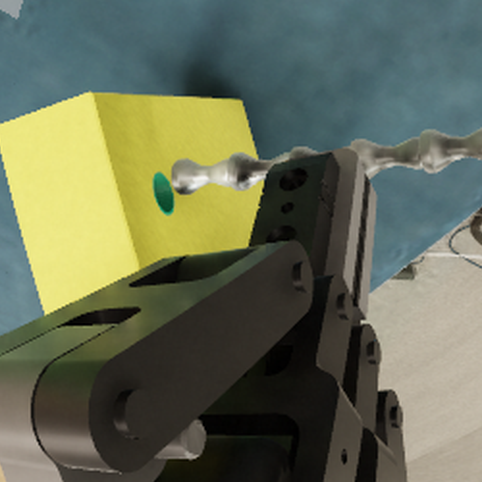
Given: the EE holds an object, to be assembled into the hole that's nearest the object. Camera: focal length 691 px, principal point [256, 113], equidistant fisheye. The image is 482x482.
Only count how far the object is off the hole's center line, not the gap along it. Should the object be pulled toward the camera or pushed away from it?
pushed
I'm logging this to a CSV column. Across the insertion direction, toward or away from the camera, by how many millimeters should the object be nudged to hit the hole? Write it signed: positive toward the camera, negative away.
-2.7
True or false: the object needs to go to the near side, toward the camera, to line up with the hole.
False
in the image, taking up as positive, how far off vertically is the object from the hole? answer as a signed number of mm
+3.1 mm
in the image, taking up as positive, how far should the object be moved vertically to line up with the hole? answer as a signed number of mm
-3.1 mm
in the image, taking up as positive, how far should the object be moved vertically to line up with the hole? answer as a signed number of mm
-3.1 mm
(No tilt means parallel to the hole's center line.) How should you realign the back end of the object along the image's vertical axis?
Tilt it up
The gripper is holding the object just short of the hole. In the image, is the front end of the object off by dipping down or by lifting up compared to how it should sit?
up
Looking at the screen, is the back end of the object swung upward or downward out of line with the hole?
downward
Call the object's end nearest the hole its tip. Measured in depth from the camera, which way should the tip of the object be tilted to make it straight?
Toward the camera
